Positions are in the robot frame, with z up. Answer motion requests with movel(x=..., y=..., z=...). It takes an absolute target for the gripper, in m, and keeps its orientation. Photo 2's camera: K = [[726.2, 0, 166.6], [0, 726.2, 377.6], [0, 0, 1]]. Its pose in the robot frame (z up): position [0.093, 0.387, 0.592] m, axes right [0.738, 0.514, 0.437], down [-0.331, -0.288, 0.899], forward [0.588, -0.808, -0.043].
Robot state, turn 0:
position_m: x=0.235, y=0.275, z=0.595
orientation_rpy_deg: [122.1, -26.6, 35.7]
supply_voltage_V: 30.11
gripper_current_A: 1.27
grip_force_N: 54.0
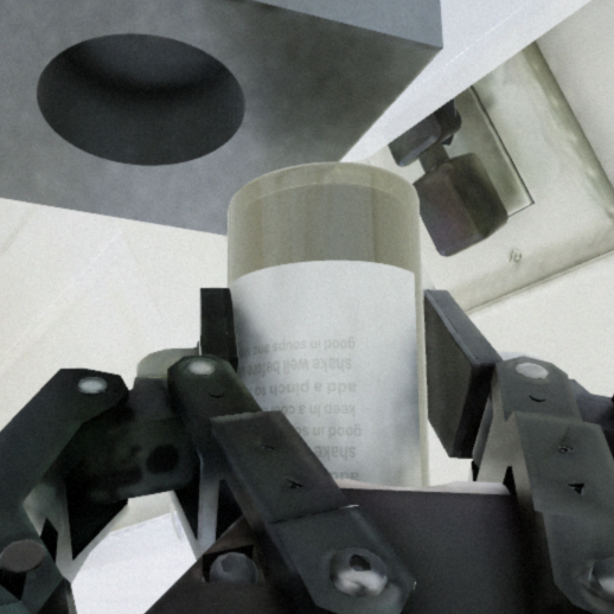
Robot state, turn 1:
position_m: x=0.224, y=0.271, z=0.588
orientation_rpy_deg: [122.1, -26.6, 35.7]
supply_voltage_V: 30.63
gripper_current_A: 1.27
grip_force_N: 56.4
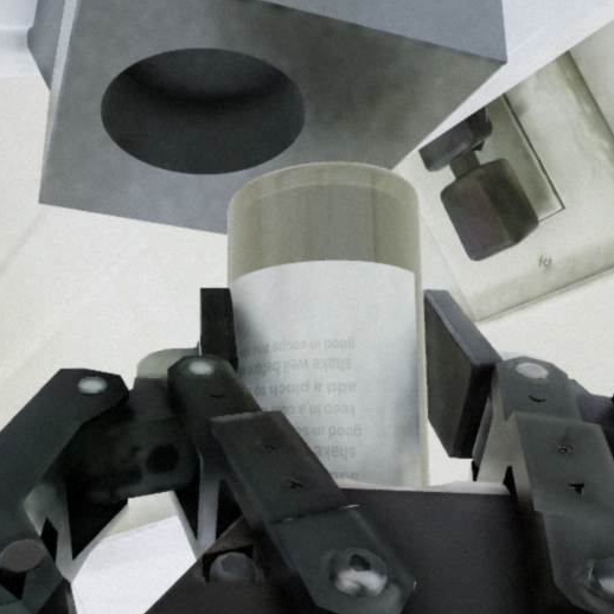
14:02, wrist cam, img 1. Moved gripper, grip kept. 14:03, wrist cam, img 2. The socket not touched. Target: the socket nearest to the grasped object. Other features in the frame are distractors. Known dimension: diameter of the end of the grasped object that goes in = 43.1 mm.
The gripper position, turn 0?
x=0.235, y=0.275, z=0.595
